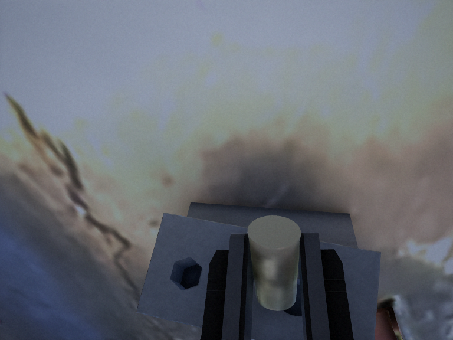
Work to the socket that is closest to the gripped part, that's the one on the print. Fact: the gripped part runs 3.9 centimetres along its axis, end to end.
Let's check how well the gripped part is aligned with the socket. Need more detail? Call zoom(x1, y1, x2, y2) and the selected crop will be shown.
zoom(170, 150, 360, 340)
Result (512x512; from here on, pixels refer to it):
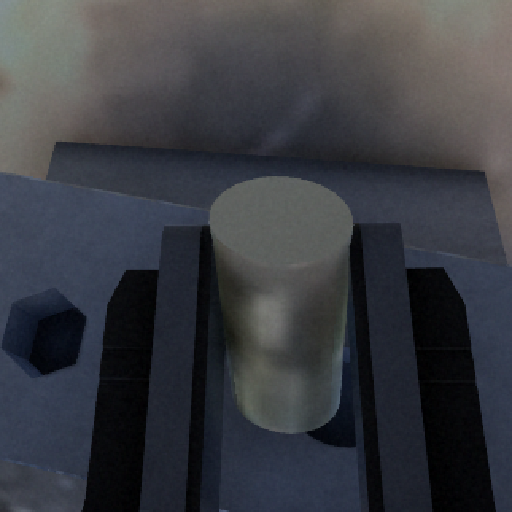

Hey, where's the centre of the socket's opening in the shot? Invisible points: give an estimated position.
[342, 396]

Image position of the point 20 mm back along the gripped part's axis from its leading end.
[283, 311]

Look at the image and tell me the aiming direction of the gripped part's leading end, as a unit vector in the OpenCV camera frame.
[0.09, 0.77, 0.63]

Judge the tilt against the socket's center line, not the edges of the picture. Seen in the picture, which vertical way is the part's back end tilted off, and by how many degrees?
Up, 28°

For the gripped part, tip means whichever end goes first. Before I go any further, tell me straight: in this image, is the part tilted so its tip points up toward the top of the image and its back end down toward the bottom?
No

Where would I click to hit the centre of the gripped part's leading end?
[285, 394]

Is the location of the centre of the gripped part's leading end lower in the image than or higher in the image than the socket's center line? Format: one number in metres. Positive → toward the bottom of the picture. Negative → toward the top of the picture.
0.0024

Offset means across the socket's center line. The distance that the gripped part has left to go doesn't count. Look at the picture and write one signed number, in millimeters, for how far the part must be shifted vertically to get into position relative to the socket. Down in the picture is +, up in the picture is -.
-2.4 mm

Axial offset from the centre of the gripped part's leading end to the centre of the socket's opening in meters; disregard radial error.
Unclear when looking along the axis: probably 0.0330 to 0.0550 m. A side view would settle it.

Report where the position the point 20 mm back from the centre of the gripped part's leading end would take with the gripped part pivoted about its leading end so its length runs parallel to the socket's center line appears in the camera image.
[284, 381]

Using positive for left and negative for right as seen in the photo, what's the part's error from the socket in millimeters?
+10.1 mm

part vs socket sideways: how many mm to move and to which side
10.1 mm, right
